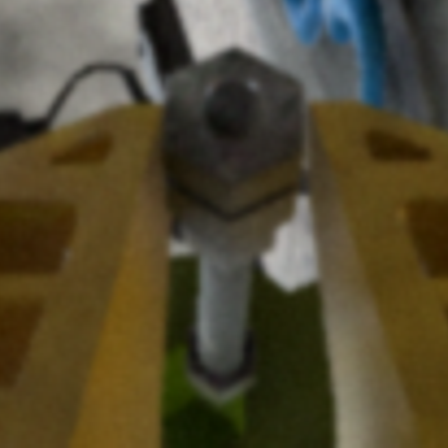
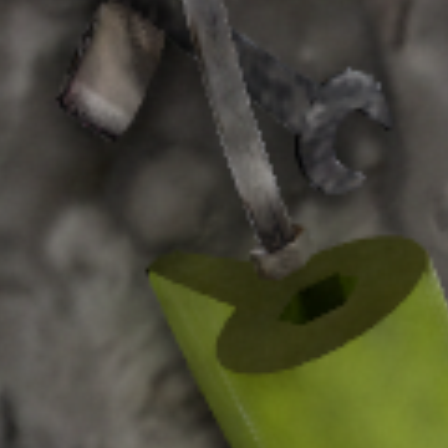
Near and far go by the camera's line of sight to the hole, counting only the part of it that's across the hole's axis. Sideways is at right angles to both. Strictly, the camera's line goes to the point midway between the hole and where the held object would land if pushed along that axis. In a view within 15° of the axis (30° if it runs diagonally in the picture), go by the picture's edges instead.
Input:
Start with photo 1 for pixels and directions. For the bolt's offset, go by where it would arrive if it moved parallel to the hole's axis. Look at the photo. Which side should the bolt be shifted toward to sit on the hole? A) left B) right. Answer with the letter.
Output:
A

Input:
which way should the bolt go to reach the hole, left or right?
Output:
left

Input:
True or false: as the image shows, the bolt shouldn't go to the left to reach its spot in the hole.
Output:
False

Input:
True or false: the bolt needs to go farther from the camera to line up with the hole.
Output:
False

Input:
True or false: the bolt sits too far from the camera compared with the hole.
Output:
True

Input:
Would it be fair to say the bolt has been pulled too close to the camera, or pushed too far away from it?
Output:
pushed
